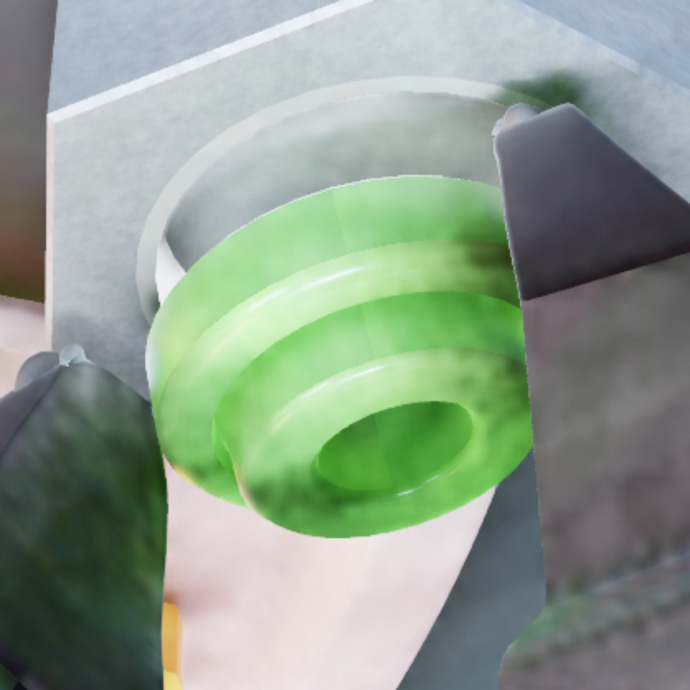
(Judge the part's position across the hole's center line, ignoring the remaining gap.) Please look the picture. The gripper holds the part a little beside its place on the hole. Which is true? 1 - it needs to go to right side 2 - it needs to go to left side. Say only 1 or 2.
1
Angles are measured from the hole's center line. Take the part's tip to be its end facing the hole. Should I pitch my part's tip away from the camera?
Yes.
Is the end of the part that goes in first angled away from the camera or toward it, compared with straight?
toward
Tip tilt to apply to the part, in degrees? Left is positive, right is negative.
-8°
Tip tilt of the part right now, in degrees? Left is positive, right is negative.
+8°
